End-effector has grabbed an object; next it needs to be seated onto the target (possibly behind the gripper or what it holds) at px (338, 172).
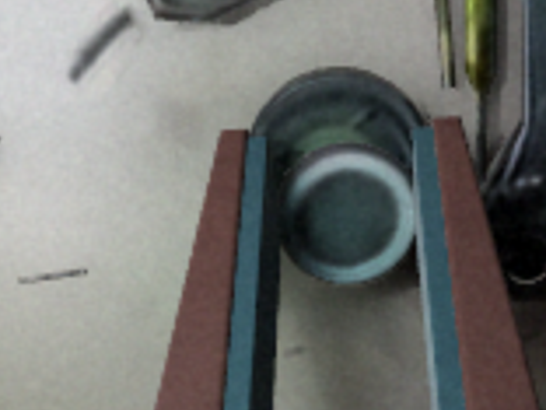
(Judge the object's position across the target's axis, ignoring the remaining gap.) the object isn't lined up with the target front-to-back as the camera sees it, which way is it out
back, away from the camera

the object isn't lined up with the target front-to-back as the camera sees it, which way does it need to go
forward, toward the camera

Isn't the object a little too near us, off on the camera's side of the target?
No

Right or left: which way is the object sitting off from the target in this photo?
right

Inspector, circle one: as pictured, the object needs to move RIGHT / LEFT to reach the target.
Left
